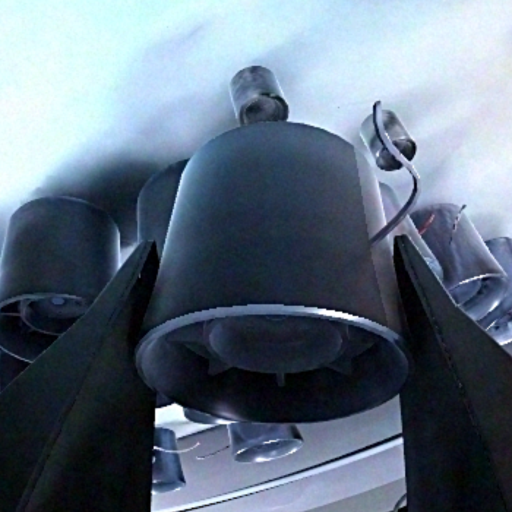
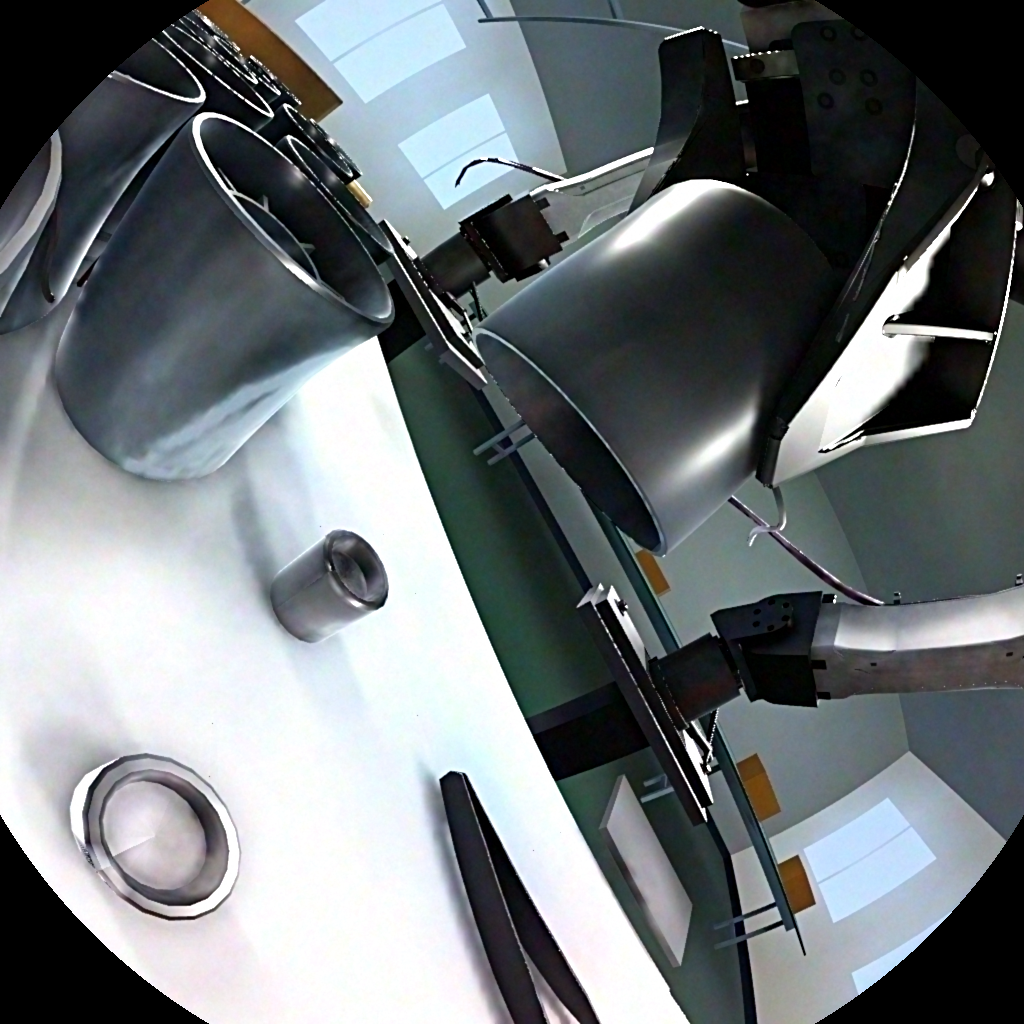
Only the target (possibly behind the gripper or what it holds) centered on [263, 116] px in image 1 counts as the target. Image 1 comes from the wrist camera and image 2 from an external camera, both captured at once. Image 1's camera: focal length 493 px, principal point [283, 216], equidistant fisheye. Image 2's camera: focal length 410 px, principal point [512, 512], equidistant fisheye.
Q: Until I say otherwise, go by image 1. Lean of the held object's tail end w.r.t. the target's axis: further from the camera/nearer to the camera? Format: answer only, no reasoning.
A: nearer

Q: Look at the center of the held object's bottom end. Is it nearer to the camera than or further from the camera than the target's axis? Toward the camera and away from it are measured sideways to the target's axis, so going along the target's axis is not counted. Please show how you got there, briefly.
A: Image 1: leading end at [279, 201], target at [263, 116]
Image 2: leading end at [564, 445], target at [359, 567]
Let g be the gap along the axis, d the offset away from image 1's camera, and s the offset to the right in image 1
s ≈ -3.6 mm
In image 1 it looks 22.1 mm out along the axis: 0.61 g + 0.79 d + 0.01 s = 22.1
In image 2 it looks 40.5 mm out along the axis: 0.82 g - 0.44 d - 0.37 s = 40.5
Solving: g = 44.4 mm, d = -6.3 mm
=> nearer

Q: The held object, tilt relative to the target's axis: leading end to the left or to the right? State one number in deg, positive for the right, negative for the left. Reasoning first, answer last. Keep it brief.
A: Leading end at [279, 201]
50 mm back along its center line: [274, 381]
If it were straight, that would be at [334, 374]
The difference has a component of 57.8 px to the left
At about 4.96 px/mm, that's 57.8 / 4.96 = 11.7 mm
Its tail end leans asin(11.7 / 50) = 14° that way, so its leading end points to the right
=> +14

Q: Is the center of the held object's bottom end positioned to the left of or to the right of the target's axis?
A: left
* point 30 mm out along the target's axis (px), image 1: [284, 175]
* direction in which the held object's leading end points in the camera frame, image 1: [0.01, -0.74, 0.67]
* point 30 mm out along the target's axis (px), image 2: [485, 486]
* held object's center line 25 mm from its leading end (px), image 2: [662, 365]
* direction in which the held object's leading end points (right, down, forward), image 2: [-0.76, 0.64, 0.05]
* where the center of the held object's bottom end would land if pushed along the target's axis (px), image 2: [378, 561]
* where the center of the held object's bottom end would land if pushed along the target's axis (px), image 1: [248, 105]

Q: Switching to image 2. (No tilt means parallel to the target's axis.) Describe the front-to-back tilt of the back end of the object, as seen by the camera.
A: Leaning away from the camera
